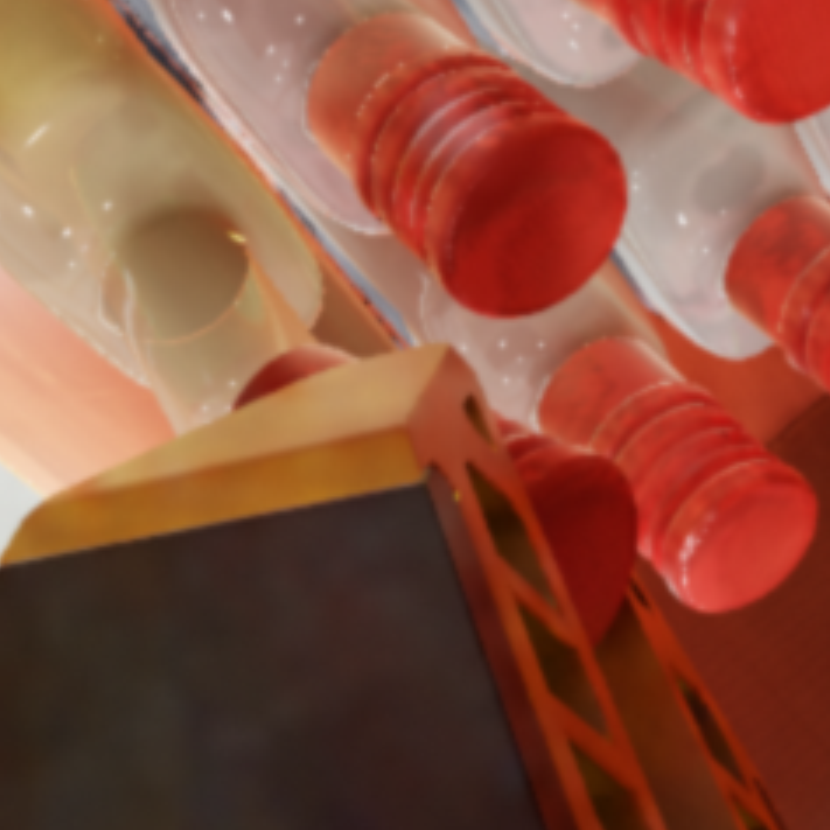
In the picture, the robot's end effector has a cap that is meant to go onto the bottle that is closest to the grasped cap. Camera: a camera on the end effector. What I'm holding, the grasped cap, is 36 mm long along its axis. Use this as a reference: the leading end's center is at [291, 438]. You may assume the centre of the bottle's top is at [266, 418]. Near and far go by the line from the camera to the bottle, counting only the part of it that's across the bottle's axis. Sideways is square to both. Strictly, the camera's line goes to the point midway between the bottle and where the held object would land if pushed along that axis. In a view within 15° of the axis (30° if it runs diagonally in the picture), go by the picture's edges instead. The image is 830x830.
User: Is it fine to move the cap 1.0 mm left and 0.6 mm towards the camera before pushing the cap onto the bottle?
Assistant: Not yet. Swing the cap's back end 21° left, pivoting on its leading end. Then make that move, and slide it straight on.
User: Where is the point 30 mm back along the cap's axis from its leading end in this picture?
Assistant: [508, 551]
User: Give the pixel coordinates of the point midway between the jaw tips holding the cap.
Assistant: [451, 421]
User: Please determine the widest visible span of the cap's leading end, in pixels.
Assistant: 199 px
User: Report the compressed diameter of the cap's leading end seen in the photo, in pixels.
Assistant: 135 px
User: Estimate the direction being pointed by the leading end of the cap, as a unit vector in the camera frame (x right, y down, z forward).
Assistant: [-0.66, -0.24, 0.71]
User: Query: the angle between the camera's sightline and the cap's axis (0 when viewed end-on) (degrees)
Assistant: 47°
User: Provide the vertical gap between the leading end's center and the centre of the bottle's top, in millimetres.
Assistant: 4.0 mm
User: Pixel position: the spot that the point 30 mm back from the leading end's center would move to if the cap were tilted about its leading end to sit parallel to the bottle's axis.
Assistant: [420, 633]
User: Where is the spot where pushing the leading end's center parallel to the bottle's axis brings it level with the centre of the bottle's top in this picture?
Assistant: [277, 416]
